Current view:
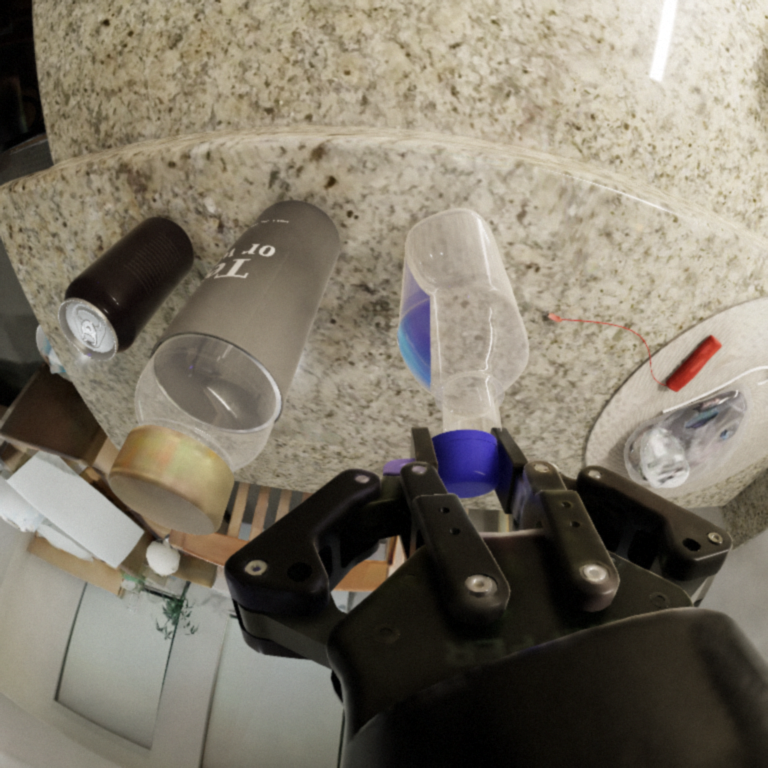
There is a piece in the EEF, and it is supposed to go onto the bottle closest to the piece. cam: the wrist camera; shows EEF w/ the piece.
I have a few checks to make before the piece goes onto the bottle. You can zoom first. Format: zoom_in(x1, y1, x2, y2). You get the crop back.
zoom_in(380, 370, 540, 530)
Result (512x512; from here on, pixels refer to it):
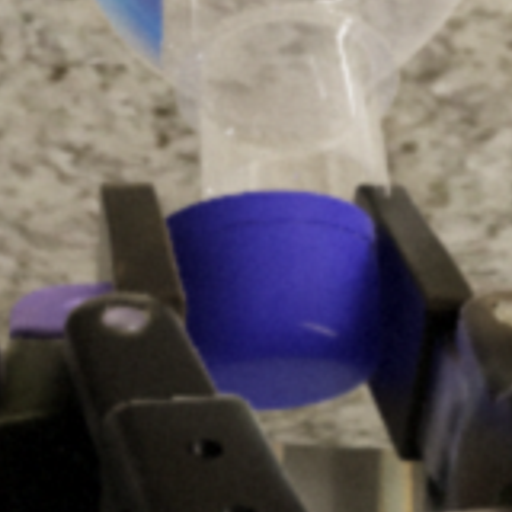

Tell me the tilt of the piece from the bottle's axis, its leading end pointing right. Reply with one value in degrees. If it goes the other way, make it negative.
-1

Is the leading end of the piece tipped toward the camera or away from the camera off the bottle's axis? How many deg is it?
Toward, 12 degrees
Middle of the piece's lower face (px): (260, 239)
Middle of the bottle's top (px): (296, 203)
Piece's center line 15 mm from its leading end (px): (266, 348)
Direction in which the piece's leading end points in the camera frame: [0.03, -0.84, 0.54]
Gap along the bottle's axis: 5.4 mm
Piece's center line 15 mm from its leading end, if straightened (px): (264, 338)
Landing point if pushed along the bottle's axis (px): (258, 206)
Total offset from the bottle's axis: 5.1 mm
